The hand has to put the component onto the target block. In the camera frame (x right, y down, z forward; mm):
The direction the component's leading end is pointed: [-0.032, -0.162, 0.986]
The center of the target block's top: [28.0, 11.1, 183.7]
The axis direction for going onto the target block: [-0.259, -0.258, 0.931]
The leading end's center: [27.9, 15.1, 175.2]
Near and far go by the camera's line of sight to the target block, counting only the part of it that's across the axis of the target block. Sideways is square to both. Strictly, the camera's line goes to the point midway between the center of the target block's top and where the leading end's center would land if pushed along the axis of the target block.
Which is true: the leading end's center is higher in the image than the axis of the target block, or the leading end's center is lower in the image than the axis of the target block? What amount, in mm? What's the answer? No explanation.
lower, 3 mm
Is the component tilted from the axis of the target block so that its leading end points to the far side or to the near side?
far side
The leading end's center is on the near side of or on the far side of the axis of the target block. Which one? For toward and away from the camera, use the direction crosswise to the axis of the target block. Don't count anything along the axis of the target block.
near side
